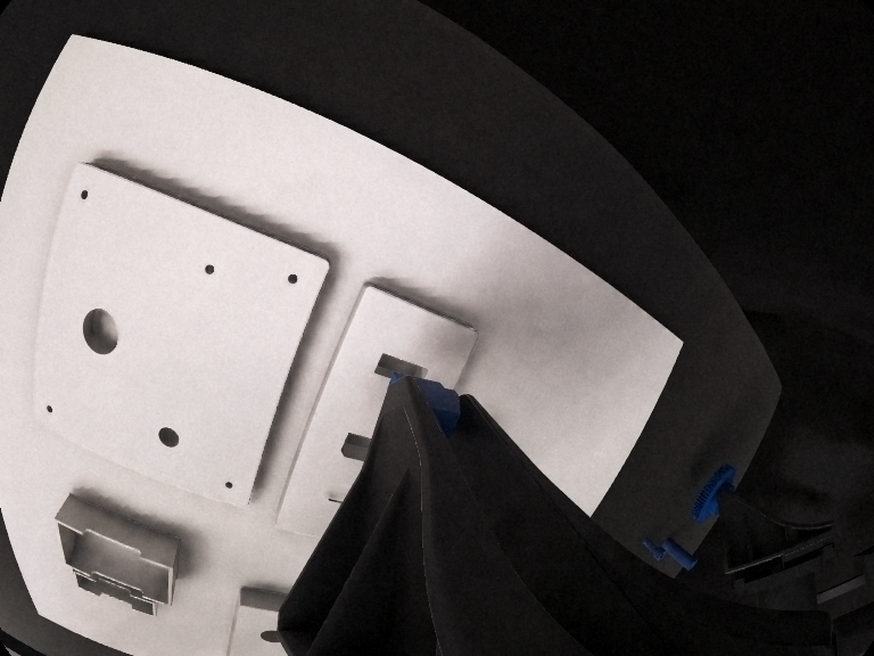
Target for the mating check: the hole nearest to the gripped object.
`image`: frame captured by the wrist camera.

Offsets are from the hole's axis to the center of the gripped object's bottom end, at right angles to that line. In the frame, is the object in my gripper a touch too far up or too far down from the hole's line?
up

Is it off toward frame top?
Yes

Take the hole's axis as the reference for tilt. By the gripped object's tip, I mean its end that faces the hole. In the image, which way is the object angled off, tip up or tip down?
Tip up

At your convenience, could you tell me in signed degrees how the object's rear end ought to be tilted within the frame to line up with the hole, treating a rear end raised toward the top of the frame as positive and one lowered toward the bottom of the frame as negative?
+2°

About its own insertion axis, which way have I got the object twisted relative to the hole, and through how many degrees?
Counterclockwise, through 5 degrees.
